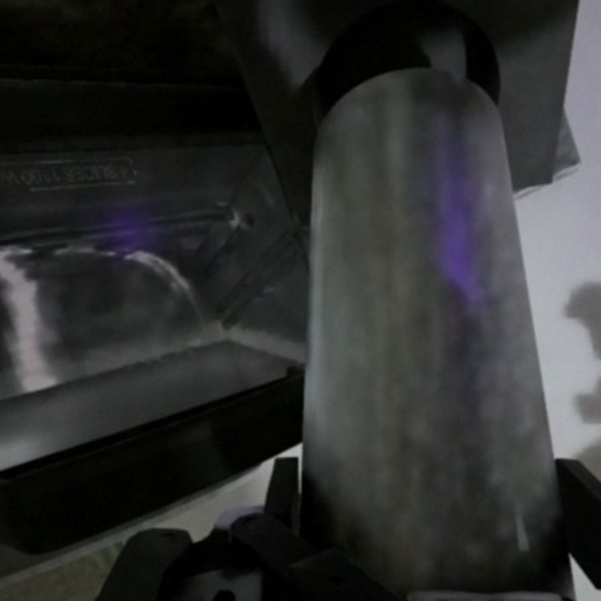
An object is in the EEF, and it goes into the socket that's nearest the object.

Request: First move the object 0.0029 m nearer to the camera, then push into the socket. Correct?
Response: No. Tilt the object's rear end 8.9° nearer to the camera, pivoting on its leading end. Then make that move, and push it straight in.
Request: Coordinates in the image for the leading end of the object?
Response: (406, 153)
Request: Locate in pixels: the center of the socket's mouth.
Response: (404, 107)
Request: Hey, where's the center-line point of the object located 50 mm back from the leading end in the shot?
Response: (412, 267)
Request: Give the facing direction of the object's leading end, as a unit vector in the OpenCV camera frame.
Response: [0.00, -0.96, 0.29]
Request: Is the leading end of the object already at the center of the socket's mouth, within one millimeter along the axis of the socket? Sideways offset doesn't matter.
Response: no
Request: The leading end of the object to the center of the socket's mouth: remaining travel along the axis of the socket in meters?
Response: 0.0233 m
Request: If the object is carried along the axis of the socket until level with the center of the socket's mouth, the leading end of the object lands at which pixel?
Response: (404, 114)
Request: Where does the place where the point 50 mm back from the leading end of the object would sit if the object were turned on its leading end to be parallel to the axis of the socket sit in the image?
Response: (410, 253)
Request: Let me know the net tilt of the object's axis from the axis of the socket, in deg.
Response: 8.9°
